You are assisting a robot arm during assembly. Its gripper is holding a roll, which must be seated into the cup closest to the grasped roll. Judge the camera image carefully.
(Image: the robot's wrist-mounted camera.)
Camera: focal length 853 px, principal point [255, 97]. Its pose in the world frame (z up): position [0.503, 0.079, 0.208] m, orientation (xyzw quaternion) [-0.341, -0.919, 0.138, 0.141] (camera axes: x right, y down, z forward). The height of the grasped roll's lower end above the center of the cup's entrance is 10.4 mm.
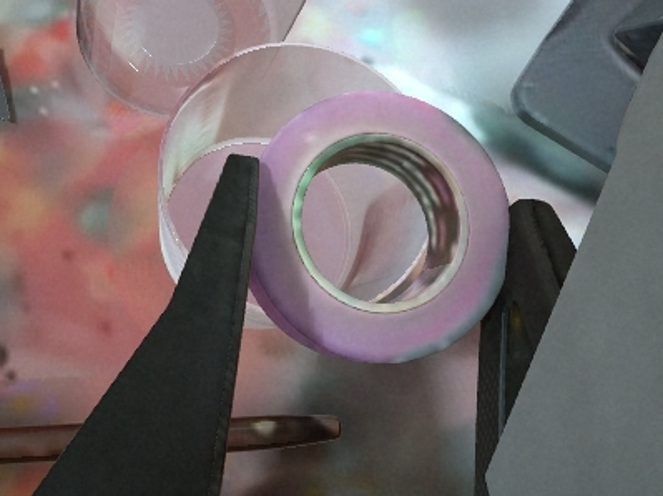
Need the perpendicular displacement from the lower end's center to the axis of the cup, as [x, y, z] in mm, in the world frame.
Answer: [-3.8, -15.0, 0.0]
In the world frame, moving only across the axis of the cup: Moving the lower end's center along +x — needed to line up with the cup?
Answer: no
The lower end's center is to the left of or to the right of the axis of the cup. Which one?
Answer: right
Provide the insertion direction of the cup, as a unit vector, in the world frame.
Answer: [0.00, 0.00, -1.00]
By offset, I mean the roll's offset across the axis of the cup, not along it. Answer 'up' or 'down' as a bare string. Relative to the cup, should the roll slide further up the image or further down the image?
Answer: up
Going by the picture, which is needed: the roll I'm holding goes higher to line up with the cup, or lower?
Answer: higher
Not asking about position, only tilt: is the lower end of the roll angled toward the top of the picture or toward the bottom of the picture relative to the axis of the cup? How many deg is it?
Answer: 5° up
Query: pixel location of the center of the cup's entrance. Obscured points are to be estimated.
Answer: [302, 172]
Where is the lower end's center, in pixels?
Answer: [357, 233]
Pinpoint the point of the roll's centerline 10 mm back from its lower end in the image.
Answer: [371, 226]
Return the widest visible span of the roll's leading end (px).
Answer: 248
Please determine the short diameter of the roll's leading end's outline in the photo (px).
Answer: 235
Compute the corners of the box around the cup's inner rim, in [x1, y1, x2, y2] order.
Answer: [162, 45, 435, 313]
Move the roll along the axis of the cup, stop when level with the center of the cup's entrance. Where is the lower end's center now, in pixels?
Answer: [342, 245]
